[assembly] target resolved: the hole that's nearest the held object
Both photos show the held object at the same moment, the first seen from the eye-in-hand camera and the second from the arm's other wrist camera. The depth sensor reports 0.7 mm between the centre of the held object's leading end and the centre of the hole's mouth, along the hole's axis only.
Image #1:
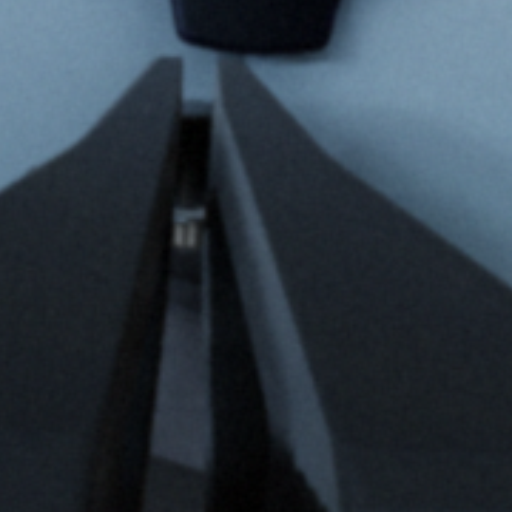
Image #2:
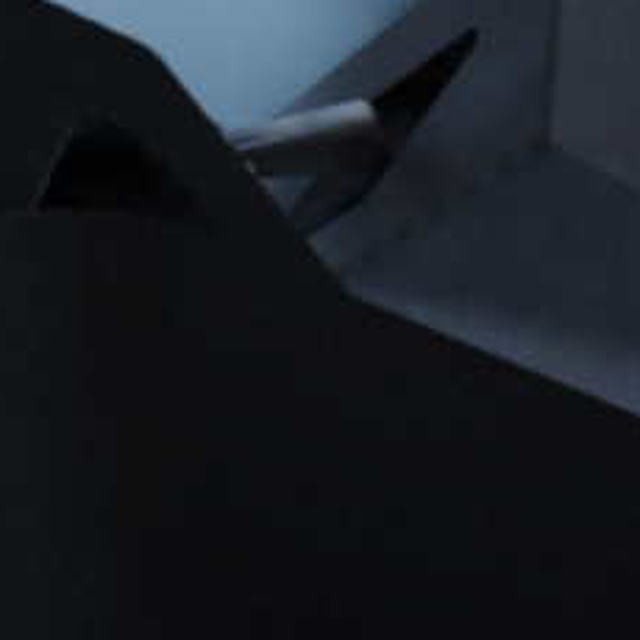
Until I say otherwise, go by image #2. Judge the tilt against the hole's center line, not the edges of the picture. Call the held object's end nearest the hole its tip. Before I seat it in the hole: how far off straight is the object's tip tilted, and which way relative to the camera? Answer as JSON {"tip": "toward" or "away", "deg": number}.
{"tip": "toward", "deg": 2}
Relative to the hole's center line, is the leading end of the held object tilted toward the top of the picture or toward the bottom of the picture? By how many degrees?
Down, 2°
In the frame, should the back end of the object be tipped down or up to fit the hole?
down
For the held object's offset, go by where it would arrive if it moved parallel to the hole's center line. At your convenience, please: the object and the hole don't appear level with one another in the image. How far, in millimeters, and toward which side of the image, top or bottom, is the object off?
Toward the bottom, 7.4 mm
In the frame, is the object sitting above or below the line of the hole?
Below
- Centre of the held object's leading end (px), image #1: (182, 283)
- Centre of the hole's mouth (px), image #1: (234, 271)
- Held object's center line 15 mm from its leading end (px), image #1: (190, 177)
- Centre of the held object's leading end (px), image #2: (306, 243)
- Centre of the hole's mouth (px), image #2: (364, 151)
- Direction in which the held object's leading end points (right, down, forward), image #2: [0.83, 0.49, 0.26]
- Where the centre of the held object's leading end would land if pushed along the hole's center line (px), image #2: (314, 247)
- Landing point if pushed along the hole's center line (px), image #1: (182, 287)
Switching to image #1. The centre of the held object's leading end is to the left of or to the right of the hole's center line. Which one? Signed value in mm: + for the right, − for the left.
-6.3
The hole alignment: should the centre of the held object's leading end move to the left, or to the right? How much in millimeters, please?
Right, 6.3 mm
